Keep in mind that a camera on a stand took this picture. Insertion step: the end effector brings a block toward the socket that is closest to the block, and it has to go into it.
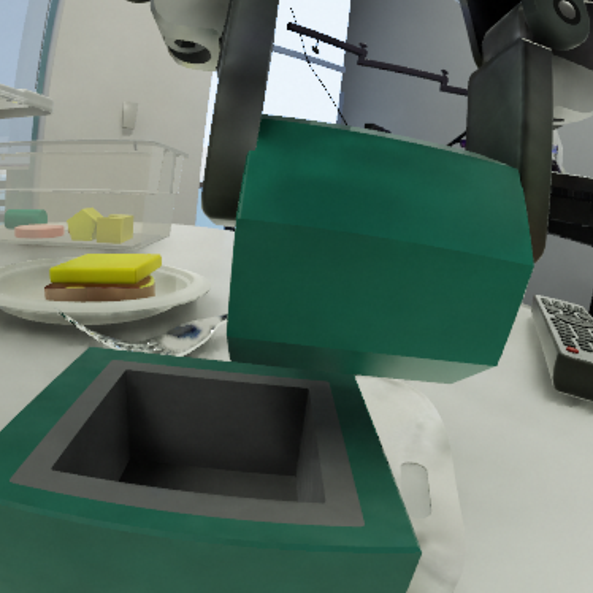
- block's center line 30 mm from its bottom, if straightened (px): (364, 185)
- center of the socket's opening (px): (202, 423)
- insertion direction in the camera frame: [-0.11, 0.94, 0.31]
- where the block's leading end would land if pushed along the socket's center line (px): (331, 413)

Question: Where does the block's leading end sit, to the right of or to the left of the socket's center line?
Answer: right

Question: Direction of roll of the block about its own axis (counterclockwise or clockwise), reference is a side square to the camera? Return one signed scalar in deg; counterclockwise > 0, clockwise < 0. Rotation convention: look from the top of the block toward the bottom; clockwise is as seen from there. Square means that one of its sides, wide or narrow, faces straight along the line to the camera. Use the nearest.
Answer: +12

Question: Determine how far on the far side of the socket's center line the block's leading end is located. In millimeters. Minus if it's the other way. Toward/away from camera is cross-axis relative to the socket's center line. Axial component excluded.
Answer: +9

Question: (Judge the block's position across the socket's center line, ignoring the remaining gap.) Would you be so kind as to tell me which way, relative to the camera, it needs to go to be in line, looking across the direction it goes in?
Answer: Toward the camera
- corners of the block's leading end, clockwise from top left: (238, 313), (428, 335), (455, 389), (228, 366)
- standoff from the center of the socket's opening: 14 mm

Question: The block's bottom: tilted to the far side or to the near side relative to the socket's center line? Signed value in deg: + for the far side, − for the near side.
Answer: +12
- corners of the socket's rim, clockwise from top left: (126, 369), (308, 388), (326, 503), (50, 469)
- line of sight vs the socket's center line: 61°

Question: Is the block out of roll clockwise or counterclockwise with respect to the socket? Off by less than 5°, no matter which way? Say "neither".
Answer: neither
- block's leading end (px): (341, 349)
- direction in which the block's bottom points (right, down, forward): [-0.13, 0.86, 0.50]
